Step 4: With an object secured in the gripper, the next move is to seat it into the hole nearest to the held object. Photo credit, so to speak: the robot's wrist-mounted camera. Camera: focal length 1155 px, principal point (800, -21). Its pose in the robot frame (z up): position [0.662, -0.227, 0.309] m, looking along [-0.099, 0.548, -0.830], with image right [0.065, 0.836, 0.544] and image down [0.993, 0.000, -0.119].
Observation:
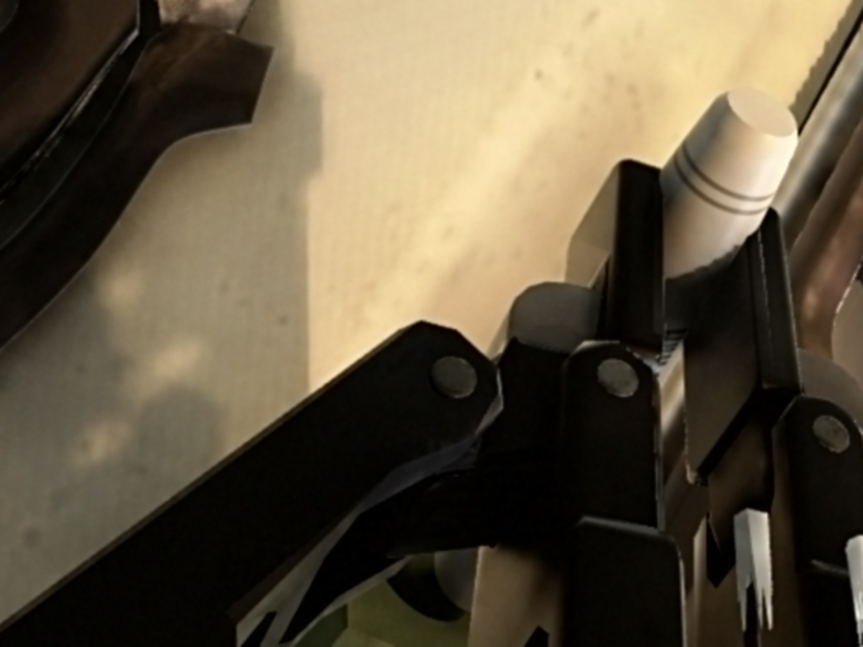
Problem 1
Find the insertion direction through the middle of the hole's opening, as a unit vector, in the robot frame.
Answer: [0.73, -0.56, -0.38]
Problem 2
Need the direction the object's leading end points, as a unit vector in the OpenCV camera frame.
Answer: [-0.47, 0.80, 0.37]
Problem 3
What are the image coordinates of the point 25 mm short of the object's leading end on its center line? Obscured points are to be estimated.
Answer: (539, 476)
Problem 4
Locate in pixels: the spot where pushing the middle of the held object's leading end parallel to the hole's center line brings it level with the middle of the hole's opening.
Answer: (458, 598)
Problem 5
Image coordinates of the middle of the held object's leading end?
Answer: (484, 566)
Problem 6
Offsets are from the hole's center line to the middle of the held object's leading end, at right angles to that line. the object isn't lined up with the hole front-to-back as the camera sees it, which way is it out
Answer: back, away from the camera
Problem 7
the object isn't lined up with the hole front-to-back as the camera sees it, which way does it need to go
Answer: forward, toward the camera
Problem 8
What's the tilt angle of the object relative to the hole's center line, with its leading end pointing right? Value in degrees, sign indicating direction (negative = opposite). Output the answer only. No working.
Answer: 6
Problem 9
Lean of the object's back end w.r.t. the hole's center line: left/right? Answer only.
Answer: left
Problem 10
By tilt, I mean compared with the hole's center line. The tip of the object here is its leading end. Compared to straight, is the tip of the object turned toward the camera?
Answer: No
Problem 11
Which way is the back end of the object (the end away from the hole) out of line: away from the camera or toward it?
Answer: Toward it
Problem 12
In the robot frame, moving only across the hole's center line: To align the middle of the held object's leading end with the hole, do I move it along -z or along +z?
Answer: -z
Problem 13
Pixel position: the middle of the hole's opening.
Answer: (424, 577)
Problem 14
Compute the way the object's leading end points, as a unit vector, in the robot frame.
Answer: [0.73, -0.19, -0.66]
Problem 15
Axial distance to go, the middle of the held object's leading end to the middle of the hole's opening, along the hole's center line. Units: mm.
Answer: 7.0 mm
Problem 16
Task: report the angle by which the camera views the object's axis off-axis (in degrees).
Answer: 38°
